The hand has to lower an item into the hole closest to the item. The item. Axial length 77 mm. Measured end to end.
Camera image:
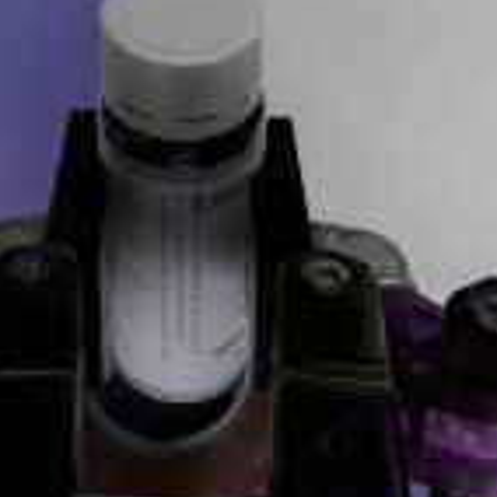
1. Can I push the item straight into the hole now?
Not yet. Swing the item's top 7 degrees nearer to the camera, pivoting on its leading end. Move the item 2 mm to the left. Then slide it straight in.
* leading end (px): x=180, y=351
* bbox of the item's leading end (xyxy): [112, 293, 249, 415]
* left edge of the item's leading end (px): x=112, y=350
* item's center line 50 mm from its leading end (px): x=181, y=150
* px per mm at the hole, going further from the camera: 5.6
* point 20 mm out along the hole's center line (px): x=167, y=302
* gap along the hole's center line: 2 mm
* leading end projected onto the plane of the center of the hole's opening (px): x=180, y=357
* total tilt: 7 degrees
